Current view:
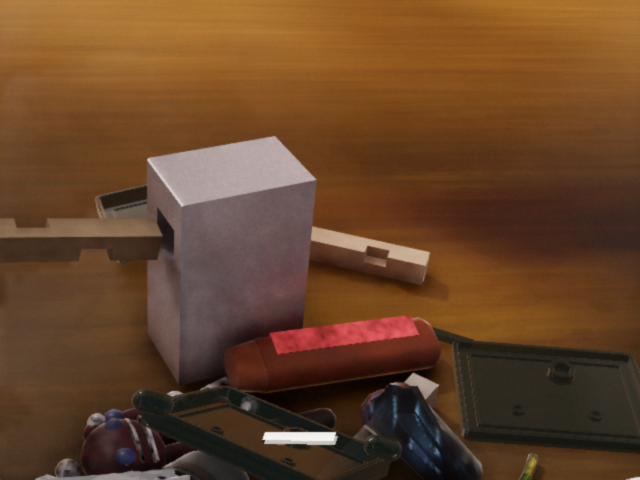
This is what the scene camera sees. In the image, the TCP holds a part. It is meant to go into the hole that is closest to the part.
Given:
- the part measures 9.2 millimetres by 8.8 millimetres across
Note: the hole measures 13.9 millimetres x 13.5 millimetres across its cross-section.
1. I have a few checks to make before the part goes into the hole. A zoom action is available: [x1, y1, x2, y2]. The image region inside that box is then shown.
[30, 150, 210, 330]
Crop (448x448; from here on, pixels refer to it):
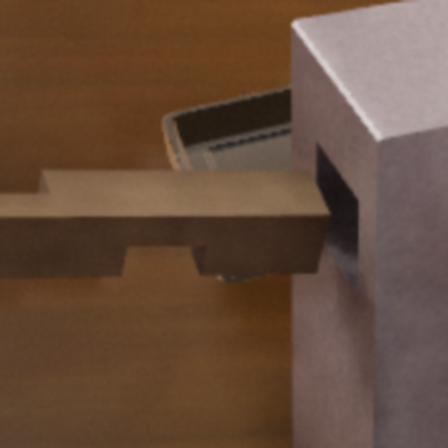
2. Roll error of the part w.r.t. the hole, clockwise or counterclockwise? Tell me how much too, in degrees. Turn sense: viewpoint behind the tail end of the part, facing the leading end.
Clockwise, 4°
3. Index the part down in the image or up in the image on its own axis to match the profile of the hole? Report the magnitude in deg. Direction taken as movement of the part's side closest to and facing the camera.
Up, 4°
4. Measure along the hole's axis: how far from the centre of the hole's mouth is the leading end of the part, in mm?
2 mm
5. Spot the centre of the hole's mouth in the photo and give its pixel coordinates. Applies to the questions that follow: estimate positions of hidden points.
(337, 217)
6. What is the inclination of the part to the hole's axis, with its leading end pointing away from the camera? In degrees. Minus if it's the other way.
2
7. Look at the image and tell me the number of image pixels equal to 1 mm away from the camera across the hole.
2.5
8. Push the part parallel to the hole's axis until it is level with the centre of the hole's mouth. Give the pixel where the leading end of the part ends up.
(329, 218)
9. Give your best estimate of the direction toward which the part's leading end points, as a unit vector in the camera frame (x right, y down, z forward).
[0.89, -0.01, 0.46]
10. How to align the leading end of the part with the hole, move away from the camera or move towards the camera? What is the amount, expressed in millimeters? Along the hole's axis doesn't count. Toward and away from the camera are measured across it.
Towards, 3 mm
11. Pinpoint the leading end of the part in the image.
(313, 221)
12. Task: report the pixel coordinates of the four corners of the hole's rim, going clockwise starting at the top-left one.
(316, 141), (358, 200), (357, 294), (316, 233)
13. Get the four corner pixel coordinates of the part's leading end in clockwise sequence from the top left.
(310, 170), (330, 214), (316, 273), (296, 228)
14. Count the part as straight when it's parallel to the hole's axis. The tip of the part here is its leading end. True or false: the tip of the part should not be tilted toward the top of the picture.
False
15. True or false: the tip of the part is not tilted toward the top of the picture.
True
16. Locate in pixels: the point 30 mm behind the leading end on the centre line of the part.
(66, 224)
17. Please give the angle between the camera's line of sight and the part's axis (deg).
71°
